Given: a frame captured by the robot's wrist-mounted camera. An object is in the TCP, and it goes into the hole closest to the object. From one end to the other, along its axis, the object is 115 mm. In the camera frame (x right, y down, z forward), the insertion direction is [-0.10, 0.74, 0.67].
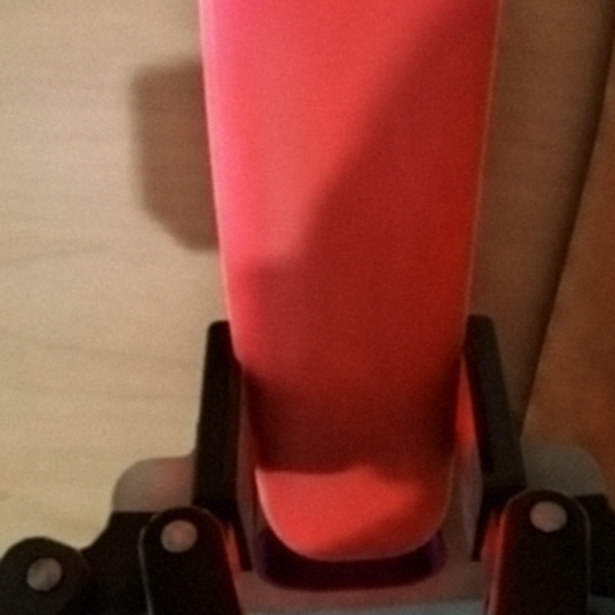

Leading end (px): (359, 542)
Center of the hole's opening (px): (350, 549)
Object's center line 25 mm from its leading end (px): (356, 446)
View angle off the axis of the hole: 39 deg
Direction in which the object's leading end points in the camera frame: [-0.06, 0.79, 0.61]
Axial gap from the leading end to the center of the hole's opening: 2 mm
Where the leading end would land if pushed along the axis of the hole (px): (359, 550)
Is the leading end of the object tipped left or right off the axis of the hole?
Right
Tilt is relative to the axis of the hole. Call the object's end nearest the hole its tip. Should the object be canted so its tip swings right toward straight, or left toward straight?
Left
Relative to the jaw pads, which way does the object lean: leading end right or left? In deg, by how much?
1 deg right
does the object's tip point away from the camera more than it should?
no
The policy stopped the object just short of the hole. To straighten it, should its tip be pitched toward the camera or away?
Its tip should be pitched away from the camera.
